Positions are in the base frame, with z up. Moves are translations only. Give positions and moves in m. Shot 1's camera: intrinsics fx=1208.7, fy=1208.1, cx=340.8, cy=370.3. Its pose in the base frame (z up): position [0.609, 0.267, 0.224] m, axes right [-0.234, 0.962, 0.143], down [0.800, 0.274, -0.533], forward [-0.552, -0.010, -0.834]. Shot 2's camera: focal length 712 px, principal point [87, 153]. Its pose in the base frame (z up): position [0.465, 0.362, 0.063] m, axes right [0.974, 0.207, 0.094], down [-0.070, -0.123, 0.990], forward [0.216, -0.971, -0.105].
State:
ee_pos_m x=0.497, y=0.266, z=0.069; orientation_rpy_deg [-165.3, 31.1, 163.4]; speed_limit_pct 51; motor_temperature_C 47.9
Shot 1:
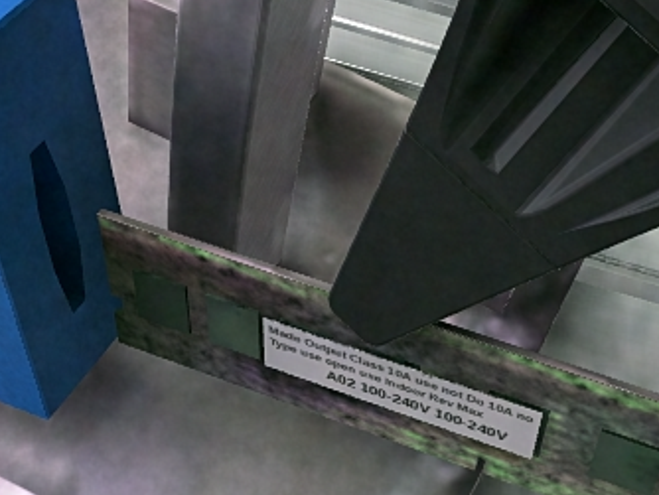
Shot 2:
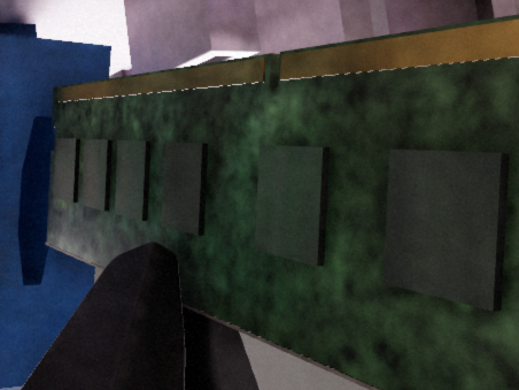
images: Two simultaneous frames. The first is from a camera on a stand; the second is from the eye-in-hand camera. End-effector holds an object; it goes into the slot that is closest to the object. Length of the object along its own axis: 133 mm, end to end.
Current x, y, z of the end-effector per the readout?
x=0.497, y=0.266, z=0.069

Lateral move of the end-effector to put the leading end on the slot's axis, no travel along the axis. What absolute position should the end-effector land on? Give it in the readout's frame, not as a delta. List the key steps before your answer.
Now at x=0.497, y=0.266, z=0.069
Move by x=-0.001, y=-0.002, z=0.008
x: 0.497 - 0.001 = 0.496
y: 0.266 - 0.002 = 0.264
z: 0.069 + 0.008 = 0.077
=> x=0.496, y=0.264, z=0.077

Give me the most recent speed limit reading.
51%
